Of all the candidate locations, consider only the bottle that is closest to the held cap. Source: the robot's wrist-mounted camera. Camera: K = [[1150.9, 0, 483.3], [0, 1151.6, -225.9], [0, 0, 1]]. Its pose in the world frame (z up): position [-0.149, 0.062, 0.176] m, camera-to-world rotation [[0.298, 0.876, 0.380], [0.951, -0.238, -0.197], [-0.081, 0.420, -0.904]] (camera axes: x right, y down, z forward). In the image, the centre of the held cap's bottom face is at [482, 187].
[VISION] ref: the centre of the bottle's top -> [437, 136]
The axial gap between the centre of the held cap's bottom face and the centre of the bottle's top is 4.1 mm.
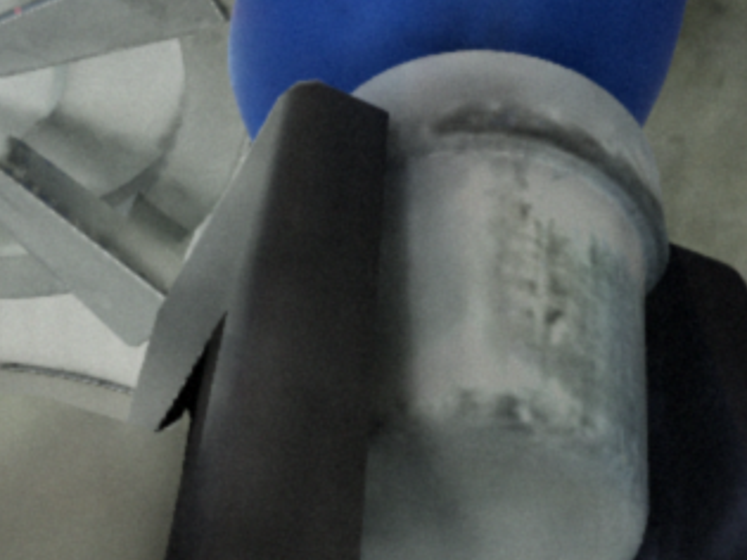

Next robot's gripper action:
Swing the held cap's rear end 3° left, pivoting on its leading end. Shift the held cap 3.8 mm left. Then push it straight on.

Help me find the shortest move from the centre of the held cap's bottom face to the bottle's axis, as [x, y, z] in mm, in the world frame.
[-1.8, -3.4, 0.0]

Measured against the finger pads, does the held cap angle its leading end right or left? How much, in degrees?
Right, 1°

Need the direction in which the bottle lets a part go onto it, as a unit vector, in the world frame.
[0.00, 0.00, -1.00]

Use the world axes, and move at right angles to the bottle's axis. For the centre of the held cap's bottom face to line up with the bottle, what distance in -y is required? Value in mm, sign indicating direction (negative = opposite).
3.4

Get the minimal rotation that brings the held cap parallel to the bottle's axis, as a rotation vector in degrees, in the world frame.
[3, -1, 0]

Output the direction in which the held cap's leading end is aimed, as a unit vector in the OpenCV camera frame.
[0.03, -0.43, 0.90]

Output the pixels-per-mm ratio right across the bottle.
13.2

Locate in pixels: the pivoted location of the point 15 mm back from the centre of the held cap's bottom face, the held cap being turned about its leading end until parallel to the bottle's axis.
[462, 370]

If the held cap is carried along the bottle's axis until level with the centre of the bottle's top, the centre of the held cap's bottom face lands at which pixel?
[487, 146]

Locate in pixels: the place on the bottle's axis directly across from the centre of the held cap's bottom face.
[431, 176]
